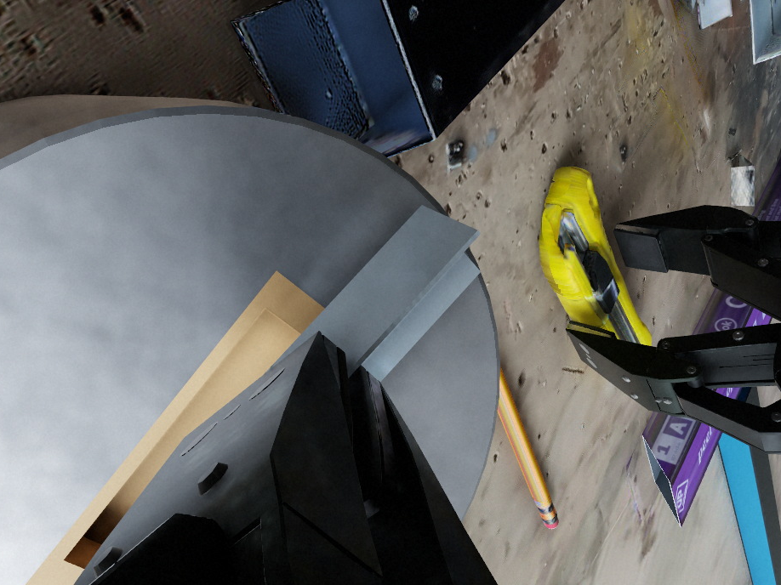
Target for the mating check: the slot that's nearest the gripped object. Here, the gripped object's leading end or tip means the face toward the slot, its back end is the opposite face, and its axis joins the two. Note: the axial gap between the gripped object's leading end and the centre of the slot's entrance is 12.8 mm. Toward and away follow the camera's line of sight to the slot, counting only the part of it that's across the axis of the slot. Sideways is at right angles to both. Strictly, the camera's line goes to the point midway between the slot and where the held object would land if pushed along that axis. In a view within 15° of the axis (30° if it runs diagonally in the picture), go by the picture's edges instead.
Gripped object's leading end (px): (355, 342)
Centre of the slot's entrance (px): (216, 459)
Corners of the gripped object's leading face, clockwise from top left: (421, 204), (478, 270), (290, 477), (217, 423)
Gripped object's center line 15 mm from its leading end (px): (395, 380)
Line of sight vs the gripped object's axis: 33°
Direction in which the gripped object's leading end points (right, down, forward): [-0.43, -0.27, 0.86]
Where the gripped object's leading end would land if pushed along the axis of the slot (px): (324, 317)
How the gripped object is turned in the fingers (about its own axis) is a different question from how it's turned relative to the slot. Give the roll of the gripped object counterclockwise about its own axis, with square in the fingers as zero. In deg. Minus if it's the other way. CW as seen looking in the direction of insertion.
0
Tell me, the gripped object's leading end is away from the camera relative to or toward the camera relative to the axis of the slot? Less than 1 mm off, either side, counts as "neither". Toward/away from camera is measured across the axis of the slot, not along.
Toward
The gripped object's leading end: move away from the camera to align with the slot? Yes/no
Yes
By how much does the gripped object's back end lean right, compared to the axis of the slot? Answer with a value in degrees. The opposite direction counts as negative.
-2
